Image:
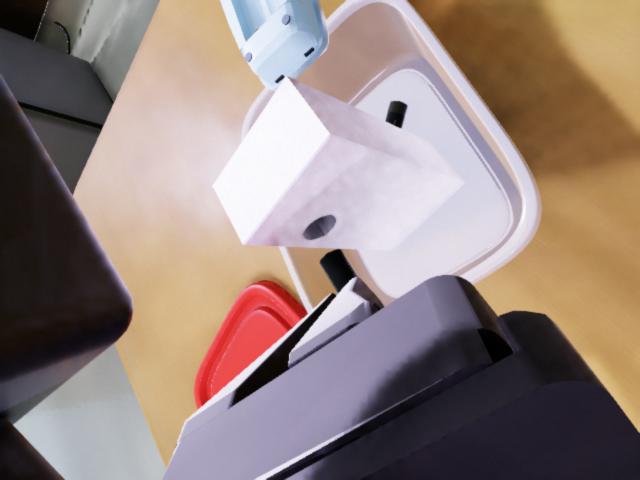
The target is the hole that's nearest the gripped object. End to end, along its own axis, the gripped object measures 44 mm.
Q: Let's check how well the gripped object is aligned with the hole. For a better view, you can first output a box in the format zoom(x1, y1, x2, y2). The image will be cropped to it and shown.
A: zoom(260, 210, 360, 310)
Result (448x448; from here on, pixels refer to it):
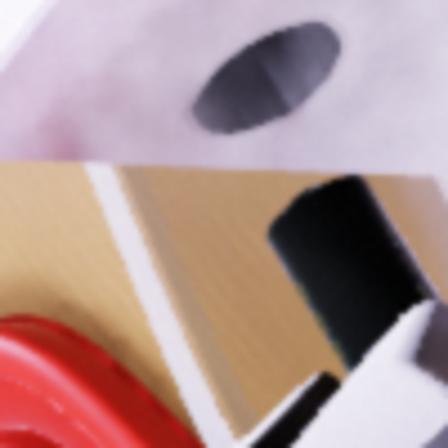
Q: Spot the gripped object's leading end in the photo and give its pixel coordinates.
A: [306, 193]
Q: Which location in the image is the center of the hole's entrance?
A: [267, 81]
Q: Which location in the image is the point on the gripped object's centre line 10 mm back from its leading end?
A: [364, 287]
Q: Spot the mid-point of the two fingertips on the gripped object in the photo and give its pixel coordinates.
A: [418, 395]
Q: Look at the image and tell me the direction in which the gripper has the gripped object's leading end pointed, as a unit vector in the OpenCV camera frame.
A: [-0.50, -0.80, 0.32]
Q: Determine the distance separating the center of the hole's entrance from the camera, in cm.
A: 17.5 cm
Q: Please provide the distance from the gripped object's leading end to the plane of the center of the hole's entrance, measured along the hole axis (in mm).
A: 11.3 mm
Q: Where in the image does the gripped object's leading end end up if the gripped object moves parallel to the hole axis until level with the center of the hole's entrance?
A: [246, 97]
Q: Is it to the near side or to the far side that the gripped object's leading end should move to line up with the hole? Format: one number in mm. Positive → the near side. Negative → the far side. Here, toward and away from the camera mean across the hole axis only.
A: 0.4
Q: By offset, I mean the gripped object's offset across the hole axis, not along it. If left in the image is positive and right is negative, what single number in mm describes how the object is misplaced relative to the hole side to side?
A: +2.5 mm
